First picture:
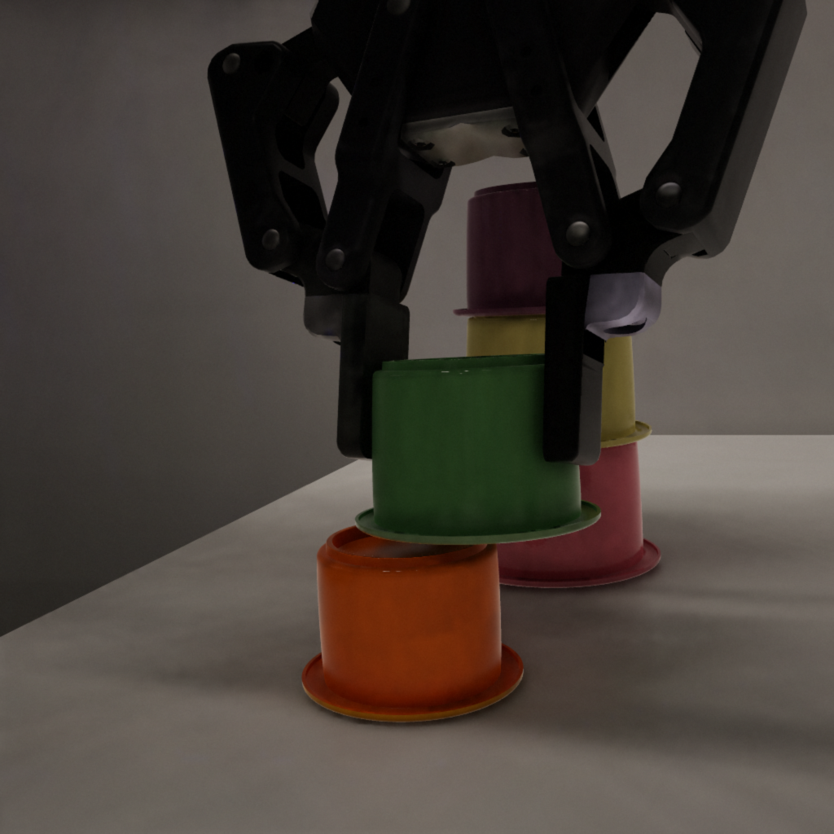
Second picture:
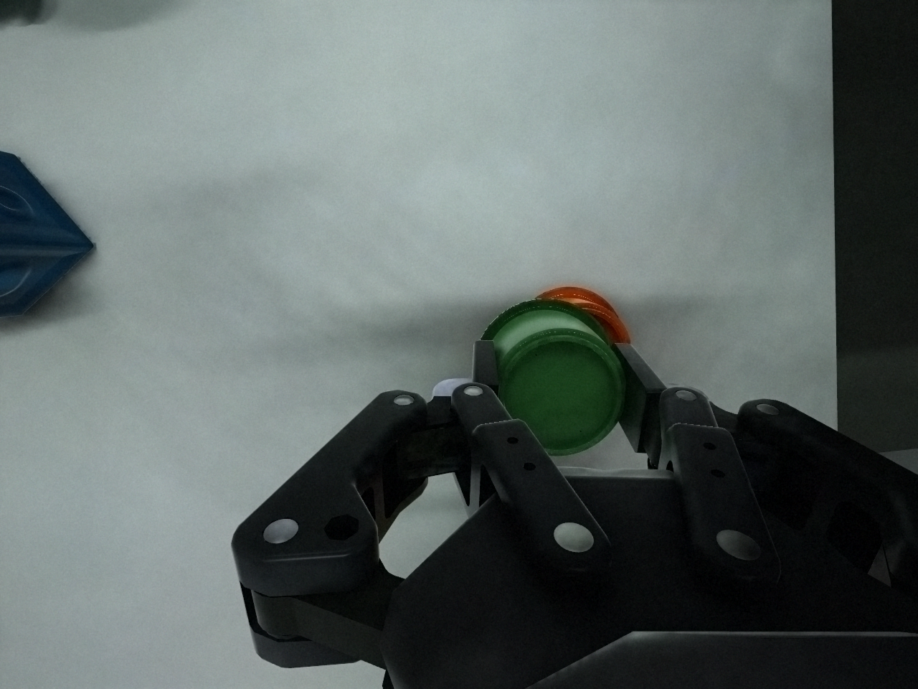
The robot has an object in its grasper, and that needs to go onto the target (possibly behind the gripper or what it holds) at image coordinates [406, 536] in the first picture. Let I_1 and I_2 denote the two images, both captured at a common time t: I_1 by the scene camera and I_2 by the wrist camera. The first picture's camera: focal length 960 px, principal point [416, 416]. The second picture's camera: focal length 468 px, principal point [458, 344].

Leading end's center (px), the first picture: [477, 521]
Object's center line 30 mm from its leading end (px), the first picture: [471, 388]
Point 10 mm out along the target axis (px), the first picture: [404, 493]
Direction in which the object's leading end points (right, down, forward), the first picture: [0.05, 1.00, 0.07]
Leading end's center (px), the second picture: [542, 367]
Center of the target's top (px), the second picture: [581, 354]
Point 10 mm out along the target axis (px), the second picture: [587, 359]
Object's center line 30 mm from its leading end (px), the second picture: [556, 390]
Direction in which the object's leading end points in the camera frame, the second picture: [0.02, -0.21, 0.98]
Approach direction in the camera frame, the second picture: [0.05, -0.16, 0.99]
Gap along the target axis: 3.3 mm
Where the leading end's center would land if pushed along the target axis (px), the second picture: [541, 365]
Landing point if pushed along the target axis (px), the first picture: [477, 535]

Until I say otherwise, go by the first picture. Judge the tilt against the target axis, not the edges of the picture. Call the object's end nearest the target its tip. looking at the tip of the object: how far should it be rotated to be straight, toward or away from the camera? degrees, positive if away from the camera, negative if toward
+3°

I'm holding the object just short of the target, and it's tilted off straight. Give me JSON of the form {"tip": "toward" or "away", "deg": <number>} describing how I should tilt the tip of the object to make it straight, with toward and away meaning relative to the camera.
{"tip": "away", "deg": 3}

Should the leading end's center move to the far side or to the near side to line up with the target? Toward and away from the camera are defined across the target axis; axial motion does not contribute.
Far side

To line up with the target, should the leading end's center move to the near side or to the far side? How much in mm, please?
Far side, 2.1 mm

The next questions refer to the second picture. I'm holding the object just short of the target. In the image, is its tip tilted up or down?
Up
